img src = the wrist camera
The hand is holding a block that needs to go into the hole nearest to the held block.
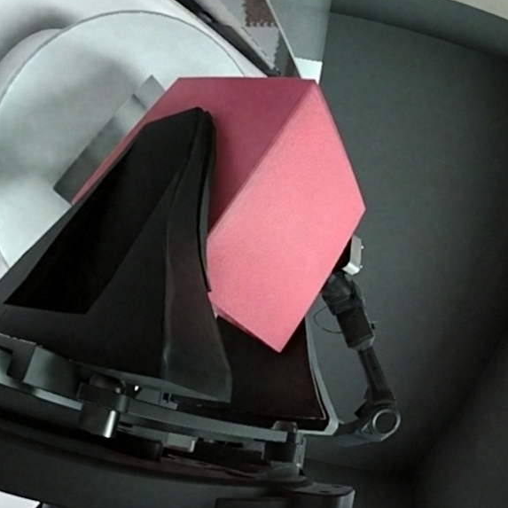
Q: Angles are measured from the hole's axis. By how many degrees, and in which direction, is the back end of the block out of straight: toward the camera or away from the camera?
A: 4°, away from the camera

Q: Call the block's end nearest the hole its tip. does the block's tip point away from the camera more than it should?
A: no

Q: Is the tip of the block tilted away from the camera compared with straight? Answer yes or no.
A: no

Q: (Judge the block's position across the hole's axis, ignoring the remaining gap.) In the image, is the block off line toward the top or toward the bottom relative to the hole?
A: Toward the bottom

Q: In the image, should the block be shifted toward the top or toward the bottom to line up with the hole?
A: Toward the top

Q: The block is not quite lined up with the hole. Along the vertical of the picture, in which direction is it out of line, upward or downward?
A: Downward
